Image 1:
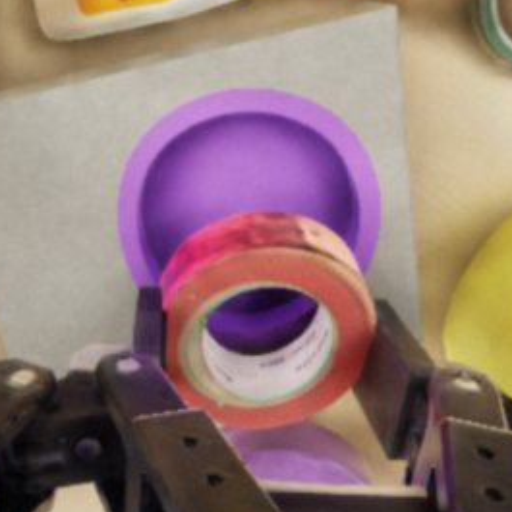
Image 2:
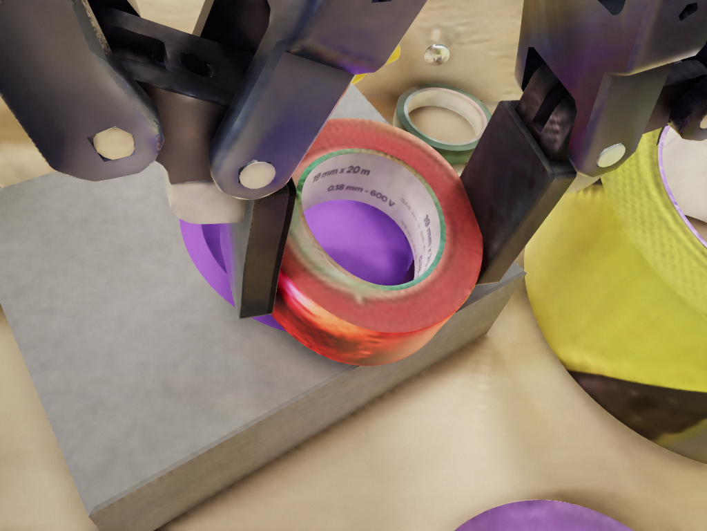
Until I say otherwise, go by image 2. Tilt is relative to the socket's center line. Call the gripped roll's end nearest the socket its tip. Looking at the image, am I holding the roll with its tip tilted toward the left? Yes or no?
Yes

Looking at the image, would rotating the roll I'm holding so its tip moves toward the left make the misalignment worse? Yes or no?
Yes

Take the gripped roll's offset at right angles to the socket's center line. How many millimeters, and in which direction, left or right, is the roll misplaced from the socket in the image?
12 mm, right

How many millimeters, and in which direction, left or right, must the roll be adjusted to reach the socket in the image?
12 mm, left

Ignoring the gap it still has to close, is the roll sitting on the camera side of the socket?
Yes

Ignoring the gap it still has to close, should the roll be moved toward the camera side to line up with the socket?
No

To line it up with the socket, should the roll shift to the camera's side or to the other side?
the other side

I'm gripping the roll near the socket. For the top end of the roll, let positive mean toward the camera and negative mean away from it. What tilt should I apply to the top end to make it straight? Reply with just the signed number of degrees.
-6

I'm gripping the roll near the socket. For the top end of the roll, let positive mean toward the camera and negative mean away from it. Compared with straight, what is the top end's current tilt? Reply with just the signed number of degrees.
6
